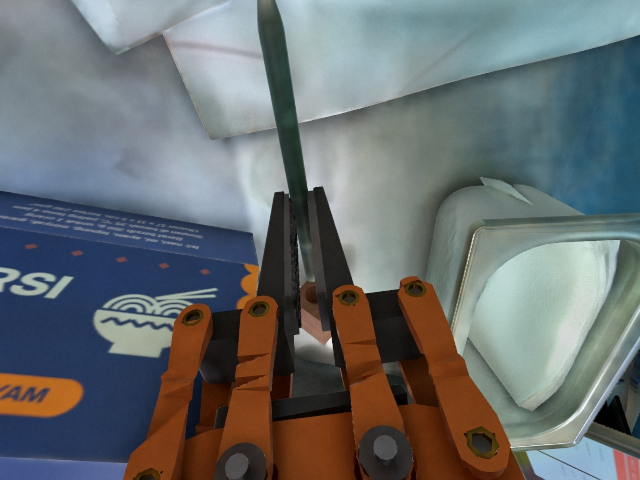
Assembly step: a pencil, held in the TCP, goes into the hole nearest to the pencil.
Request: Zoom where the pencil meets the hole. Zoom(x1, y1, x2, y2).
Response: zoom(250, 220, 380, 350)
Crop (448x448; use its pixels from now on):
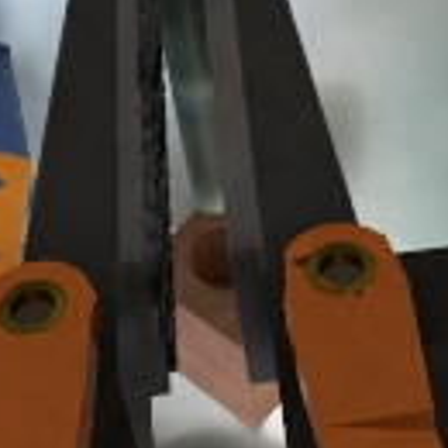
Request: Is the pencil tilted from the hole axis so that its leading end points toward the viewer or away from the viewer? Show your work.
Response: Leading end at [217, 197]
30 mm back along its center line: [195, 68]
If it were straight, that would be at [201, 78]
The difference has a component of 12.0 px away from the viewer
At about 5.32 px/mm, that's 12.0 / 5.32 = 2.3 mm
Its tail end leans asin(2.3 / 30) = 4° that way, so its leading end points toward the viewer
So: Toward
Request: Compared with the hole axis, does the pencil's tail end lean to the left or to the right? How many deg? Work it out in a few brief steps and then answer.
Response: Leading end at [217, 197]
30 mm back along its center line: [195, 68]
If it were straight, that would be at [201, 78]
The difference has a component of 4.3 px to the left
At about 6.97 px/mm, that's 4.3 / 6.97 = 0.6 mm
Its tail end leans asin(0.6 / 30) = 1° that way, so its leading end points to the right
So: Left, 1°
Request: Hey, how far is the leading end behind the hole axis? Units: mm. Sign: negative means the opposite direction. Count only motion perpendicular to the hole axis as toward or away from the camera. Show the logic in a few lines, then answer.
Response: Leading end at [217, 197], hole at [224, 257]
Gap along the axis ≈ 29.6 mm
Pushed straight in, it lands at [230, 290]
Its miss has a component of 34.1 px toward the viewer
Scale that way ≈ 4.79 px/mm
Offset = 34.1 / 4.79 = 7.1 mm
So: -7.1
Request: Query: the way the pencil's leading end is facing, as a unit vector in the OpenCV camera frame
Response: [0.09, 0.69, 0.71]
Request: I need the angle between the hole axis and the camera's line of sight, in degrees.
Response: 32°
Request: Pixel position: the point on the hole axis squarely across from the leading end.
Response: [211, 162]
